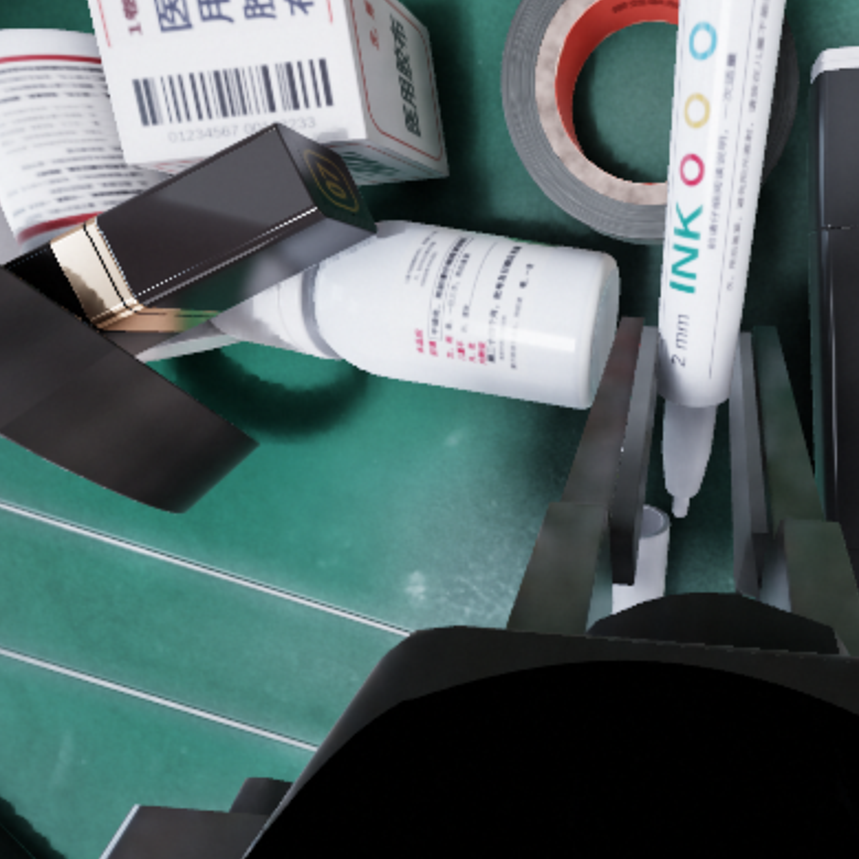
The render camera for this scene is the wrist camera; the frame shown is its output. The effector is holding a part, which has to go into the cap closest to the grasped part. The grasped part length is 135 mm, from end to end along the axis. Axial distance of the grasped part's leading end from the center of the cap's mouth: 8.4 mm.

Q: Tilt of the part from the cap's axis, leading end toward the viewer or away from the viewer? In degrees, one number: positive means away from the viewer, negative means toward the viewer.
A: 9
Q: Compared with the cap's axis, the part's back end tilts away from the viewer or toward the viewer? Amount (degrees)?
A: toward, 9°
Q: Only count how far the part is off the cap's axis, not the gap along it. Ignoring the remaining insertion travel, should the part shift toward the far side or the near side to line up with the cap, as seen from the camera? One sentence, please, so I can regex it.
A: It should shift toward the far side.
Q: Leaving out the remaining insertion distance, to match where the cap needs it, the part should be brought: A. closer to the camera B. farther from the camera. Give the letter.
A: B
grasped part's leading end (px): [679, 516]
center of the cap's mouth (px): [640, 520]
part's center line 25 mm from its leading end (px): [689, 420]
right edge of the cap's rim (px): [663, 521]
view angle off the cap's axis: 56°
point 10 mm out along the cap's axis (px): [642, 484]
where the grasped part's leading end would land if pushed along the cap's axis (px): [676, 548]
